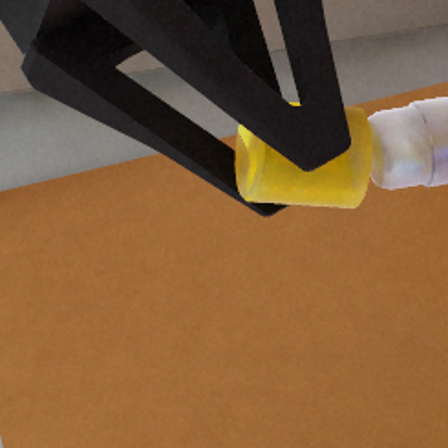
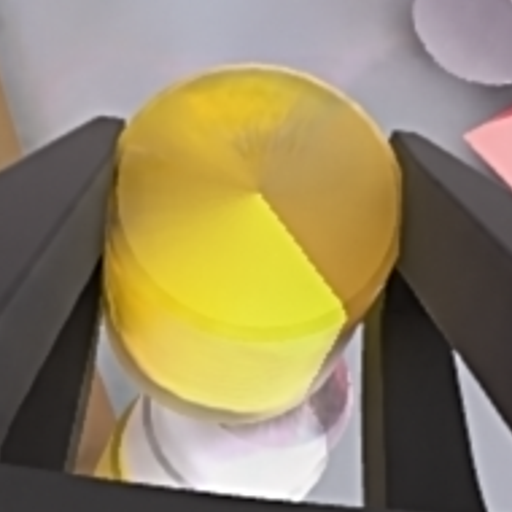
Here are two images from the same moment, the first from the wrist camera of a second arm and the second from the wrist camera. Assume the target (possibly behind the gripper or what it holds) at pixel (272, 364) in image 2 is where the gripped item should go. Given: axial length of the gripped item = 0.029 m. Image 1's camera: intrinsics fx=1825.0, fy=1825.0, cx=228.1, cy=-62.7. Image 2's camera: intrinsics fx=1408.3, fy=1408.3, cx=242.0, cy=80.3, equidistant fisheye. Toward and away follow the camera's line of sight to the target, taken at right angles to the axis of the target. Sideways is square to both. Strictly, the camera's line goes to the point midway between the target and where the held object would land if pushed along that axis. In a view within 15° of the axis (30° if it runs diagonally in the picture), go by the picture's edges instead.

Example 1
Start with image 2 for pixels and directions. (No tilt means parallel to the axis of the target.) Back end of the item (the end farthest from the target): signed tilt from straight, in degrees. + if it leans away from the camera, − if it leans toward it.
-13°
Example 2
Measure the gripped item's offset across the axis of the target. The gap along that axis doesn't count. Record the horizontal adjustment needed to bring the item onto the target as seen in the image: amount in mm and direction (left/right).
7.3 mm right
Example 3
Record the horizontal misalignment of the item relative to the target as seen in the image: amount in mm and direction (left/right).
7.3 mm left
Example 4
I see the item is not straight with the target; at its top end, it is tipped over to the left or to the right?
It is tipped to the left.
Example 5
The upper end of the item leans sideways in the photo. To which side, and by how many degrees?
Left, 3°
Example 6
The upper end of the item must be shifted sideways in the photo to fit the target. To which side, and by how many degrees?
Right, 3°
